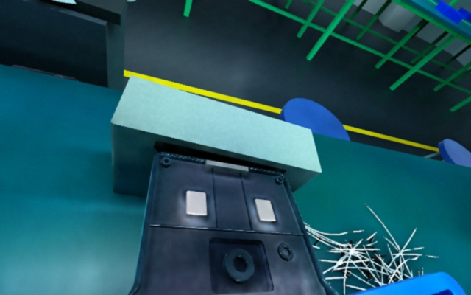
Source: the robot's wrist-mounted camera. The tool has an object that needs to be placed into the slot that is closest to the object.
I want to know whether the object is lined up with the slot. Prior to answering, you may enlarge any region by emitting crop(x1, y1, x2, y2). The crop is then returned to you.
crop(70, 35, 330, 295)
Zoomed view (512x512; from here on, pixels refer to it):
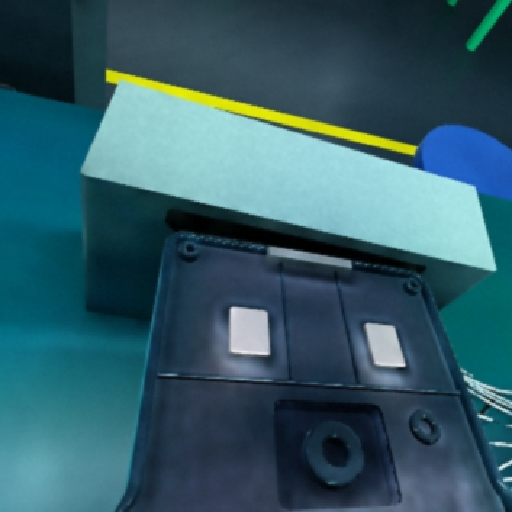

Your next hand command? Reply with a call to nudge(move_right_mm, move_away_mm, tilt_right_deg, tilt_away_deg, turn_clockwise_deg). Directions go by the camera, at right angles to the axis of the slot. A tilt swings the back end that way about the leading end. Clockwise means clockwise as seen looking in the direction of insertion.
nudge(-0.3, -1.6, -7, 10, -1)

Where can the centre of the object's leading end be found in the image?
x=300, y=268

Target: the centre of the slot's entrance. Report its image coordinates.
x=300, y=254

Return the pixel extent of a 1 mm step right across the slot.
3.1

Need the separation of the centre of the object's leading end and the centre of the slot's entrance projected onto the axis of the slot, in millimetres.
4

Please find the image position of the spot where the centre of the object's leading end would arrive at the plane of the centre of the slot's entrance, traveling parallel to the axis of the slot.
x=301, y=257

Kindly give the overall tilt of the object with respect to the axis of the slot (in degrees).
12.7
